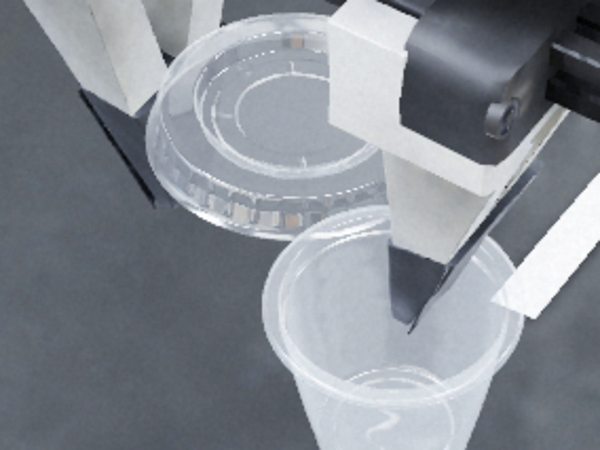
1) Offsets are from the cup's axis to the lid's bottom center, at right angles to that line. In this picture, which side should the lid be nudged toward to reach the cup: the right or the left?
It should be nudged toward the right.

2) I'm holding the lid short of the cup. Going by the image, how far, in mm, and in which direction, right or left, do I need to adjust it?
15.3 mm, right

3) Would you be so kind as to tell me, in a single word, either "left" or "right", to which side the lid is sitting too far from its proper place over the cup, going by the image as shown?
left

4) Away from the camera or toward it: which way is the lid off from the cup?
away

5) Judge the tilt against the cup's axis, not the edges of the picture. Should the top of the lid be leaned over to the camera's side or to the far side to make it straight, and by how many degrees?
To the camera's side, 3 degrees.

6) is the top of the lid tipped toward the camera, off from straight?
no

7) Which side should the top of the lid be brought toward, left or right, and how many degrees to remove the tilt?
Left, 2°

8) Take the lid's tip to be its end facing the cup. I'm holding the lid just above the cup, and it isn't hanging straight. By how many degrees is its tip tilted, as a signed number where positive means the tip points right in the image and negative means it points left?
-2°

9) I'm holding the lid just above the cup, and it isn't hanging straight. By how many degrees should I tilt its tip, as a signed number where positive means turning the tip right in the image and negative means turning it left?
2°
